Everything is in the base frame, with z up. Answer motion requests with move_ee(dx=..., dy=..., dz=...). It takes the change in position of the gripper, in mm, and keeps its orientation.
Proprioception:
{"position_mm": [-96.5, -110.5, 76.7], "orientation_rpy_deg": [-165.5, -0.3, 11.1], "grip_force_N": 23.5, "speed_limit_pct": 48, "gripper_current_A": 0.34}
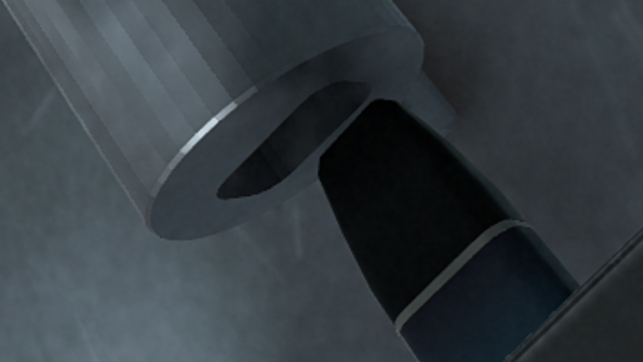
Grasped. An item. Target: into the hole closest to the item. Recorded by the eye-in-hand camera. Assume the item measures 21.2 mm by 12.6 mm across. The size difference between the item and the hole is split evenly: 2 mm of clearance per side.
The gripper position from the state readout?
[-96.5, -110.5, 76.7]
